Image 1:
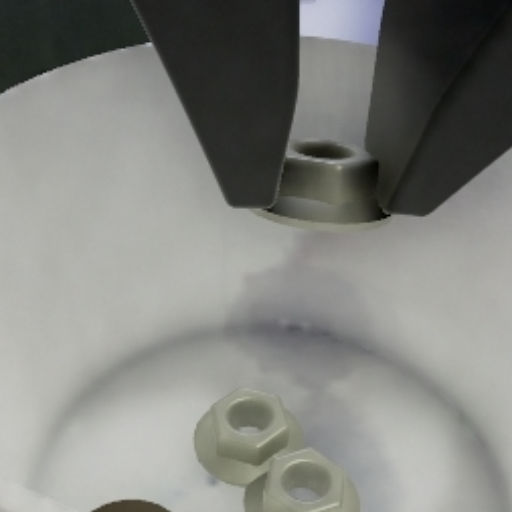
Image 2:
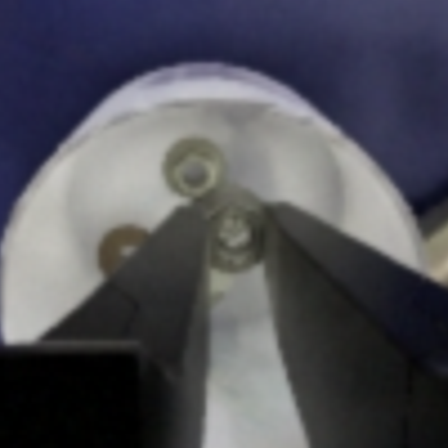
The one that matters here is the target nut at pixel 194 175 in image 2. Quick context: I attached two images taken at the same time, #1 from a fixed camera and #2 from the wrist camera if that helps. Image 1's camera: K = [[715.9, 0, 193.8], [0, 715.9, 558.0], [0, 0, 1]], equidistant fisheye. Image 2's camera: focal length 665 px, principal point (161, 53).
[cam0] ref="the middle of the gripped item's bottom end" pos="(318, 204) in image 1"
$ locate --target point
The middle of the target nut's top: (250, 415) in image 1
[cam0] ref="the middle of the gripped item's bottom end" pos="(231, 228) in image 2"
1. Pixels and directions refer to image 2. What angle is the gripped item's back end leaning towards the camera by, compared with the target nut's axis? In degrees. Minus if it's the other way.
14
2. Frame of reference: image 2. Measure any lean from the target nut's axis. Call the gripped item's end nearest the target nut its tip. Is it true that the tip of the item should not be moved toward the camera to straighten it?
No
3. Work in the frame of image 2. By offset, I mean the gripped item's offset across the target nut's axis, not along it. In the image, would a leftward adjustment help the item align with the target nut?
Yes
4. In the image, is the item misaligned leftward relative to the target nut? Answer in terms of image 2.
No
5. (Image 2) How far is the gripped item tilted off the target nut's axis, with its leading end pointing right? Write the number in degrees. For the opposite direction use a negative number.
-3
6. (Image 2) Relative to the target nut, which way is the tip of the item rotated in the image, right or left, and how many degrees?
Left, 3 degrees
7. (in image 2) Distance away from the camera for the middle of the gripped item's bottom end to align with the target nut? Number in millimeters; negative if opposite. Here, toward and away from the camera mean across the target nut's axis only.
0.6
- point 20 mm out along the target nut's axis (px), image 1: (254, 288)
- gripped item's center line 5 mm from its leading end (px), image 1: (323, 153)
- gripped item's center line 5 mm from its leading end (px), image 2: (234, 234)
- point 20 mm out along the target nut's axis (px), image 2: (195, 212)
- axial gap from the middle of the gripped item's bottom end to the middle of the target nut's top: 29.5 mm
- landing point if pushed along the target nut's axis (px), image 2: (222, 170)
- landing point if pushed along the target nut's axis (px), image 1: (297, 407)
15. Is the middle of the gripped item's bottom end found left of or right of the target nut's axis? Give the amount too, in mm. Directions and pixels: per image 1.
right, 5.6 mm
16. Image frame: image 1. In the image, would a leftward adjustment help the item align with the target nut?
Yes
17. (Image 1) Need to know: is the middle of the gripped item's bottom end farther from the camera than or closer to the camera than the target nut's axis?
farther
